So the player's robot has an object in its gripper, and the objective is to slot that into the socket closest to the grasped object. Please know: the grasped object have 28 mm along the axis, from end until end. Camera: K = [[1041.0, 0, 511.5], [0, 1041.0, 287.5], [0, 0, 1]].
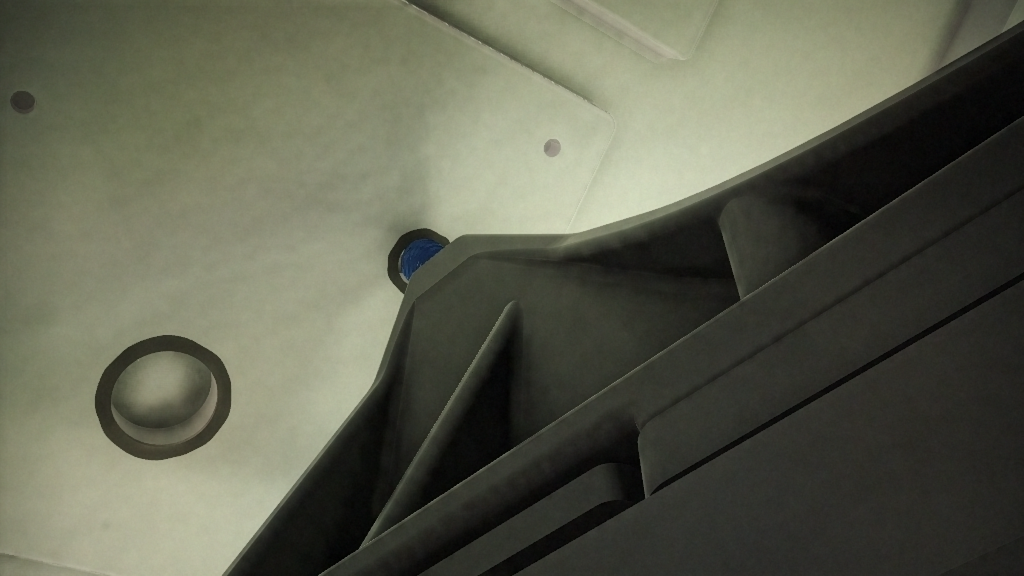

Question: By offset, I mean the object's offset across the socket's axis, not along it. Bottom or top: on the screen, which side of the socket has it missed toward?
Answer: top
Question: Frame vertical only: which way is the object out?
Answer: Toward the top
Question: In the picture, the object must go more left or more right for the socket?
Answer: More right
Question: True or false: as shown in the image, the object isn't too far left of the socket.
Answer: False
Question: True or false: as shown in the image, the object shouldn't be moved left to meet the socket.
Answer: True
